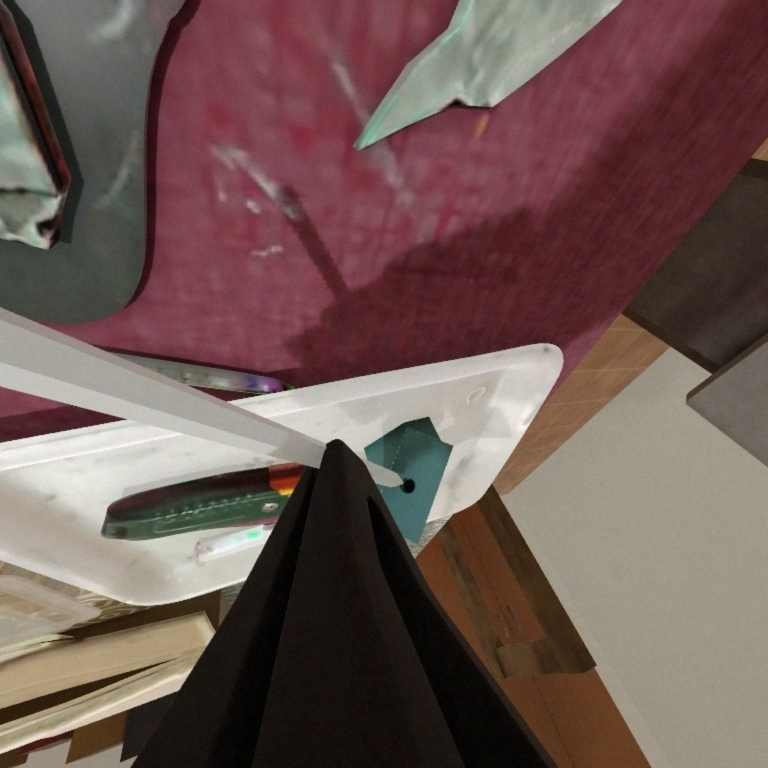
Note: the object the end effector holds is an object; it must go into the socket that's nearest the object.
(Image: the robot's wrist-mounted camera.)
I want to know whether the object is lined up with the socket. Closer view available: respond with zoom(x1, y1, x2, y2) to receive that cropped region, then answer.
zoom(350, 430, 450, 530)
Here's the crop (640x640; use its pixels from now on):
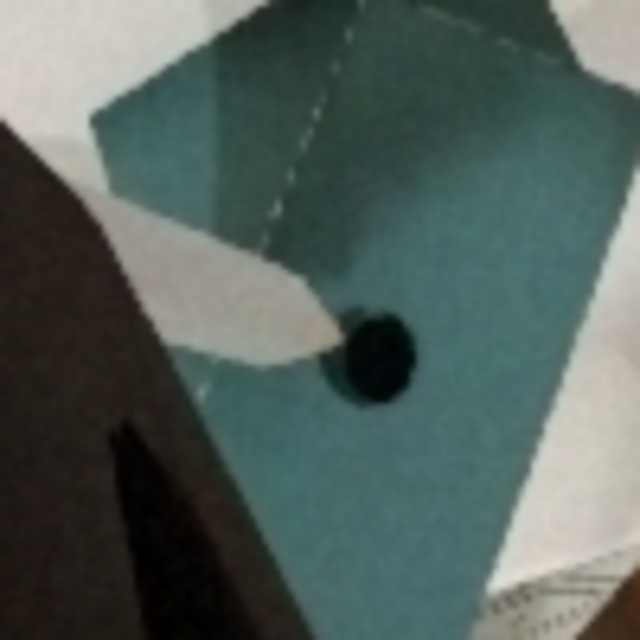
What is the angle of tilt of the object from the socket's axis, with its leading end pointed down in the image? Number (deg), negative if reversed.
4
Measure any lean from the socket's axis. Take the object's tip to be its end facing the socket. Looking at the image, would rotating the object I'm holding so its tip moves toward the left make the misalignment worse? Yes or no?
No
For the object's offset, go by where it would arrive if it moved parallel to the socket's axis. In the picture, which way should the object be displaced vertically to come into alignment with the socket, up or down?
Down
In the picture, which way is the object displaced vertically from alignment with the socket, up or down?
Up
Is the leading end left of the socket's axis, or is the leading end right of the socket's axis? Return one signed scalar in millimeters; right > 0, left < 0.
-2.1
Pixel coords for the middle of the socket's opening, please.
(367, 355)
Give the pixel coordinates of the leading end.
(333, 336)
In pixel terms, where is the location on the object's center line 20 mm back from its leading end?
(241, 305)
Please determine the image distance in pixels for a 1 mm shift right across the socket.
14.1
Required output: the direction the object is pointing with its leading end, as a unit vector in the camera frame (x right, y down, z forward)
[0.33, 0.38, 0.86]
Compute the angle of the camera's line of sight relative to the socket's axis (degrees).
4
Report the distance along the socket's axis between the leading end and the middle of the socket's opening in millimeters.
Hard to tell when looking along the axis: about 0 to 10 mm. A look from the side would settle it.
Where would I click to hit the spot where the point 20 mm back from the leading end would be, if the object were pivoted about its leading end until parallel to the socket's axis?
(303, 327)
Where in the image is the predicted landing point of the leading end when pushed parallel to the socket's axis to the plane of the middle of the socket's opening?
(338, 338)
